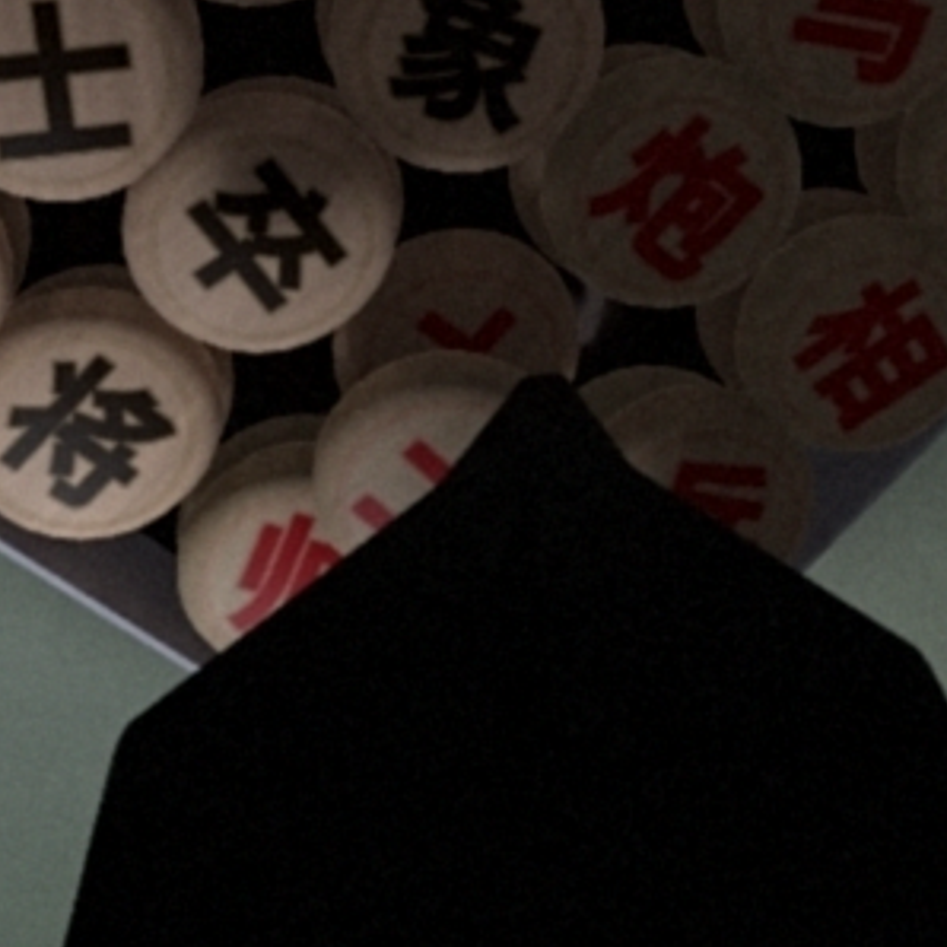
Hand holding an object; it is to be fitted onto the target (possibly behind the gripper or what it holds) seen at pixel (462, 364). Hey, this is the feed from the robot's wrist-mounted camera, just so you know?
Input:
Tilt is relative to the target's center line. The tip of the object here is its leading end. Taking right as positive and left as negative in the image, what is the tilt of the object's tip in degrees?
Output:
5°
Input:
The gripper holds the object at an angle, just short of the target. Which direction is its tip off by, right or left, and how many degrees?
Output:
Right, 5 degrees
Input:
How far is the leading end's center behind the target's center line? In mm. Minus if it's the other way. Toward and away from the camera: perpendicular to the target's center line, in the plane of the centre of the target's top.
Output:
4.5
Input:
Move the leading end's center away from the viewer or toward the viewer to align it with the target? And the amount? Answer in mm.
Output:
toward, 4.5 mm
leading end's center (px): (445, 453)
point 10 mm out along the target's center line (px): (476, 414)
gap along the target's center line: 8.2 mm
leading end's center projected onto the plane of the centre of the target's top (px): (435, 411)
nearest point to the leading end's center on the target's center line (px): (474, 404)
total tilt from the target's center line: 5 degrees
